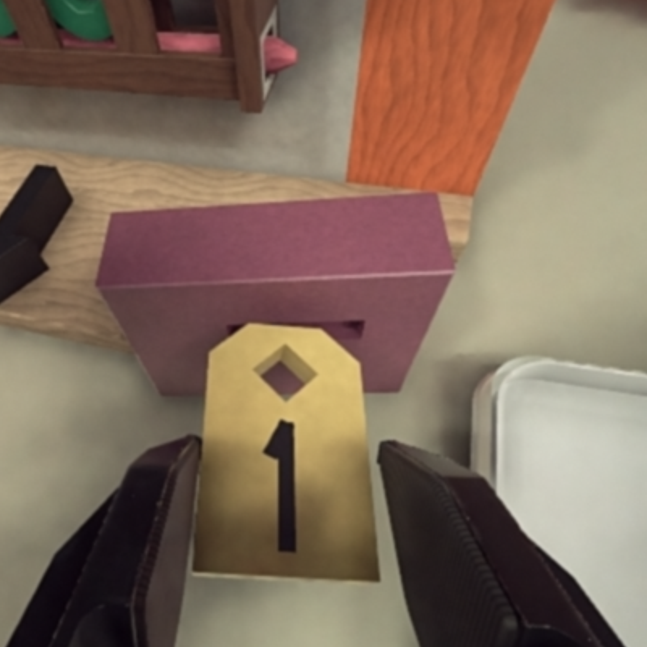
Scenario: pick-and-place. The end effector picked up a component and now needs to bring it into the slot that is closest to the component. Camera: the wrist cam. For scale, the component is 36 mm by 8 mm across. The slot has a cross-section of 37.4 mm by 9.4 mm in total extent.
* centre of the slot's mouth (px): (294, 332)
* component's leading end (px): (282, 334)
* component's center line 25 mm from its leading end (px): (283, 426)
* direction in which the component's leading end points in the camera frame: [0.04, -0.88, 0.47]
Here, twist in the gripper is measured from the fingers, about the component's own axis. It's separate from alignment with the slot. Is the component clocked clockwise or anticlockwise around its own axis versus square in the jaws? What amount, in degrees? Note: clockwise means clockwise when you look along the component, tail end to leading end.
clockwise, 5°
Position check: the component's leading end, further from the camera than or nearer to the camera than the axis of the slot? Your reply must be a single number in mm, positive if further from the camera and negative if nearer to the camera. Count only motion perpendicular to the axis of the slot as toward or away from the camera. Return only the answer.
-11
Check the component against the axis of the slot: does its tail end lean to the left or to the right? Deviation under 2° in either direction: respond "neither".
neither
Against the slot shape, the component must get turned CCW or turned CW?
CCW
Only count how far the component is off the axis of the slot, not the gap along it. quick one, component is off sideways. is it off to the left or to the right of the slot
to the left
